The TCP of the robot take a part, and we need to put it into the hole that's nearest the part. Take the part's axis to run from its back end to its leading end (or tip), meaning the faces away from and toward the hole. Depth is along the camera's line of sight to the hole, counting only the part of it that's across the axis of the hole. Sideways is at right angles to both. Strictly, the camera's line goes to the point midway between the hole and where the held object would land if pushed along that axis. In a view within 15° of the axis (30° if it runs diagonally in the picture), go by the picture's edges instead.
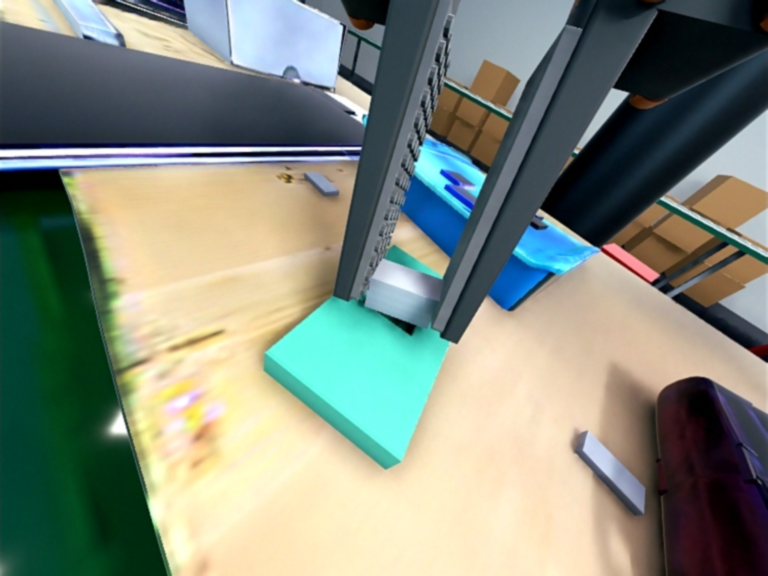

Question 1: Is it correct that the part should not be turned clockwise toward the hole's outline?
No
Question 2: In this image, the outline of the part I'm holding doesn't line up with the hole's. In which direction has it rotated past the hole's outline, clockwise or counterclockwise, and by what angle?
Counterclockwise, 12.2°.
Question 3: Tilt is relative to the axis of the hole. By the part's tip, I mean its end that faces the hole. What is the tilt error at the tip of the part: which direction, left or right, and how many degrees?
Right, 8.7°
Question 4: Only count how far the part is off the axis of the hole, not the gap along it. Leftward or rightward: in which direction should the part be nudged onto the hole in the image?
Leftward
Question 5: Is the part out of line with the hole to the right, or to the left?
right
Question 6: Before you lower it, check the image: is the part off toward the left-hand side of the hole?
No
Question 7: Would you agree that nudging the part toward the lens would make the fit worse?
Yes
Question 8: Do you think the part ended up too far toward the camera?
Yes
